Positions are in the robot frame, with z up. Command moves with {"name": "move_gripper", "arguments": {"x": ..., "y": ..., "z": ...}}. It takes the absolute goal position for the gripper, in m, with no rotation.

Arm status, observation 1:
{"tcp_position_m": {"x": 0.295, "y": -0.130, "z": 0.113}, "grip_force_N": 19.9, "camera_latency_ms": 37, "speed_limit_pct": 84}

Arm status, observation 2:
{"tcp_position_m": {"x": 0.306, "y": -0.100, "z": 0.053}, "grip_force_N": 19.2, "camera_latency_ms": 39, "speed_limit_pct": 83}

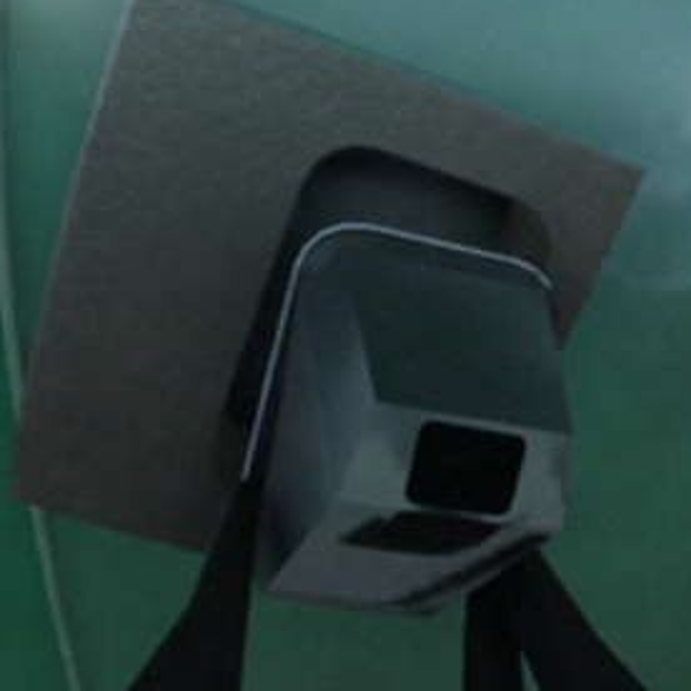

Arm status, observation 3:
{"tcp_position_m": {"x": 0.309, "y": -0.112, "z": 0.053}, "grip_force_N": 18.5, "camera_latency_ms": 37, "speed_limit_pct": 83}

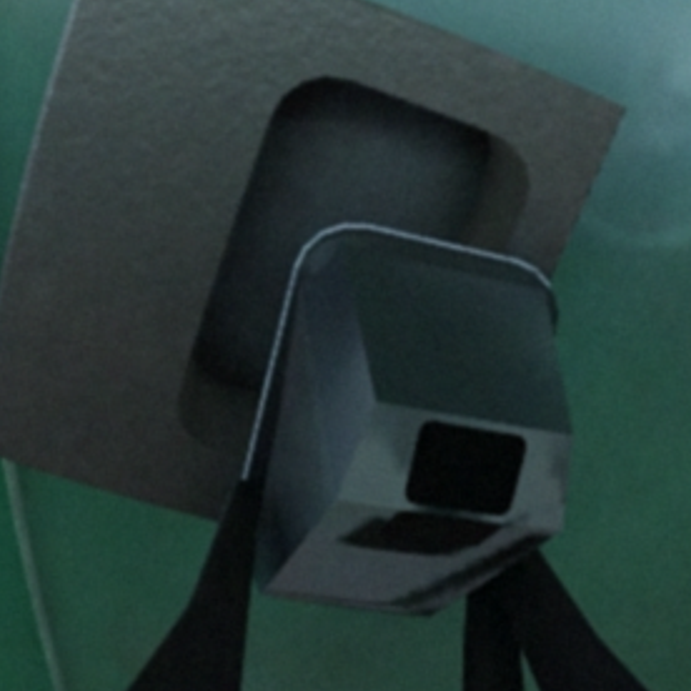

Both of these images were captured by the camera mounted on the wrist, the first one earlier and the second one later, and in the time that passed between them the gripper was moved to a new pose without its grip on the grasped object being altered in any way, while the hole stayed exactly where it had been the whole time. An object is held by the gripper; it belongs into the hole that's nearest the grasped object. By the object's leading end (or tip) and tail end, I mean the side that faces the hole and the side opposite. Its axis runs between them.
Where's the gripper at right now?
{"x": 0.309, "y": -0.112, "z": 0.053}

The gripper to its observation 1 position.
{"name": "move_gripper", "arguments": {"x": 0.295, "y": -0.130, "z": 0.113}}

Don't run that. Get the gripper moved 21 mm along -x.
{"name": "move_gripper", "arguments": {"x": 0.288, "y": -0.112, "z": 0.053}}
